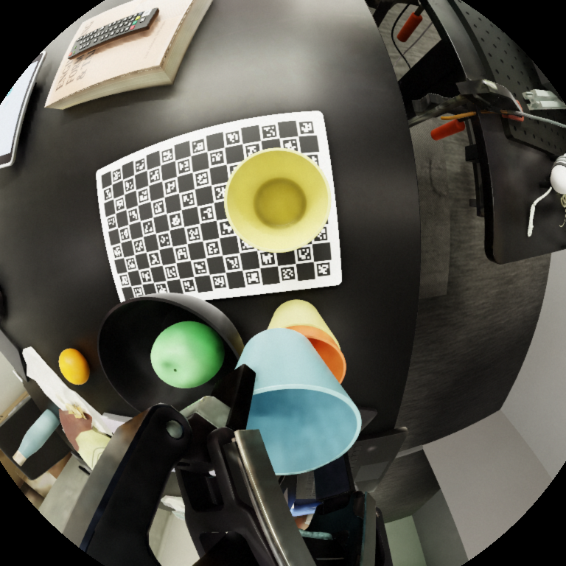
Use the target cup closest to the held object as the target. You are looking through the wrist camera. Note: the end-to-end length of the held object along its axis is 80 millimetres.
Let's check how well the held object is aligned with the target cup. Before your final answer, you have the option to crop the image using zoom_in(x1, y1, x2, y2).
zoom_in(150, 230, 410, 490)
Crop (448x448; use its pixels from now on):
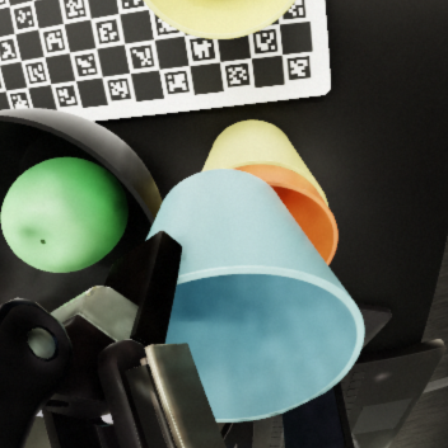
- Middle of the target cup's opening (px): (260, 247)
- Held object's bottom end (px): (221, 223)
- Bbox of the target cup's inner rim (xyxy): [187, 187, 333, 295]
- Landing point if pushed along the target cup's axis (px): (222, 217)
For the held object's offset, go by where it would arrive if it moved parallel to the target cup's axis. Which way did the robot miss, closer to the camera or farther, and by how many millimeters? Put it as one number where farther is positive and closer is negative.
-20 mm
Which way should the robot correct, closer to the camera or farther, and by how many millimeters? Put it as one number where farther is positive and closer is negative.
+20 mm
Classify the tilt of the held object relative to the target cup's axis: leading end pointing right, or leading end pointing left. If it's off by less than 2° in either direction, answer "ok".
Left
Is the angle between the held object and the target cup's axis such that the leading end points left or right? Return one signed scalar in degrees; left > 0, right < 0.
+5
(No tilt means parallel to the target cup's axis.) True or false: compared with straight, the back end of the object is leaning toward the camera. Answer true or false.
true
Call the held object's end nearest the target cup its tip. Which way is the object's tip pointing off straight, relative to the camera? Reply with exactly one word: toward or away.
away
